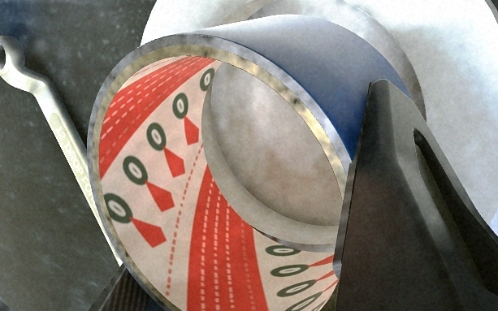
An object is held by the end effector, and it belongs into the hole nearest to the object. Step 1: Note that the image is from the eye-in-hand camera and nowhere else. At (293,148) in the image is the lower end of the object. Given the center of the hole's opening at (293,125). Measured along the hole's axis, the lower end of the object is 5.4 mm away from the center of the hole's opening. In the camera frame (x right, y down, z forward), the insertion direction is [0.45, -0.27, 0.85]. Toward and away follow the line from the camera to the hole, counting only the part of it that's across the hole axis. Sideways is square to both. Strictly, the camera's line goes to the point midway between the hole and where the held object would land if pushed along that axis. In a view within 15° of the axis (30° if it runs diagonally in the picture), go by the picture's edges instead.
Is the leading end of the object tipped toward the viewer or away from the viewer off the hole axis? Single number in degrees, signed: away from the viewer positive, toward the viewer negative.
-6

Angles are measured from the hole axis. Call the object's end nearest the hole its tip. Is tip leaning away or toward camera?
toward

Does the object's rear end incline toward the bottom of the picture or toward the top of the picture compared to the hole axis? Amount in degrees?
1° down

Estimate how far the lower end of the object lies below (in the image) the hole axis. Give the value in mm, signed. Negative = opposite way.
6.5

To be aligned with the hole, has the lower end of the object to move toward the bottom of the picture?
No
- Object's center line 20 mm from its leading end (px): (262,168)
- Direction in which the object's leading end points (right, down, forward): [0.52, -0.32, 0.79]
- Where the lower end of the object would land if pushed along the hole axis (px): (300,144)
